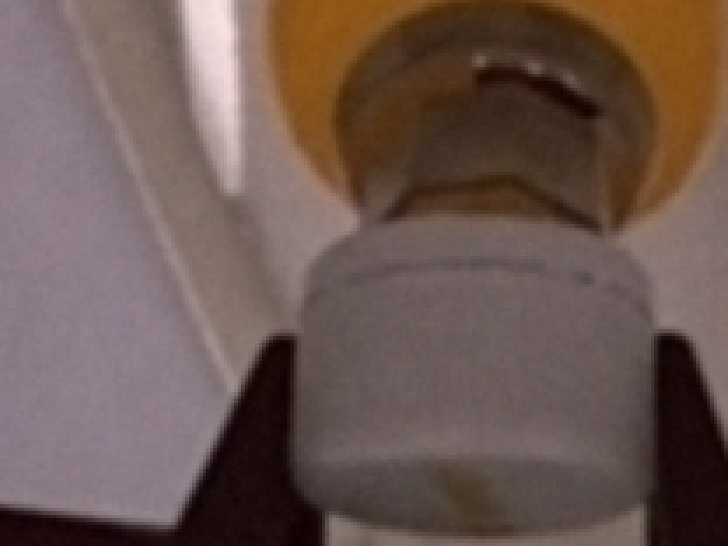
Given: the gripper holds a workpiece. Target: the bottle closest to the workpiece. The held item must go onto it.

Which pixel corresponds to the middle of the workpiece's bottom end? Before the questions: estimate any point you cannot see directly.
(478, 294)
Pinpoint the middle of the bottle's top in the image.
(485, 277)
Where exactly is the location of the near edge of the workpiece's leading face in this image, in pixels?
(487, 212)
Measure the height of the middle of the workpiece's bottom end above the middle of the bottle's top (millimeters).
8.8 mm
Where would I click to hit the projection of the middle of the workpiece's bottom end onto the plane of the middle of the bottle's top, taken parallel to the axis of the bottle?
(482, 232)
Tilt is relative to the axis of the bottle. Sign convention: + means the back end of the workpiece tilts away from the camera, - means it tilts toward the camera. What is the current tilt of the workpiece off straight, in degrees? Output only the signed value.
+23
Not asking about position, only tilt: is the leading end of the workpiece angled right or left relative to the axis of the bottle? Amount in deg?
left, 2°
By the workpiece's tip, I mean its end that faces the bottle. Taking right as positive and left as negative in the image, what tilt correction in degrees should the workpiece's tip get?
2°
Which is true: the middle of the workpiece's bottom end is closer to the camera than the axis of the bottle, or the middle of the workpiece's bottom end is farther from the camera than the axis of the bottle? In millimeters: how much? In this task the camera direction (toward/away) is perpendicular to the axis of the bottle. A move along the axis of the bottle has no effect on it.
closer, 5.7 mm
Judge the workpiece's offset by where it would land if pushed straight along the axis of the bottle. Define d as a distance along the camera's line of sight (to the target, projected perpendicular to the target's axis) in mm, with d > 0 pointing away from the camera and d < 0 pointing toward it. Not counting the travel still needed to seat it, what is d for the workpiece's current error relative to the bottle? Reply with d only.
-5.7
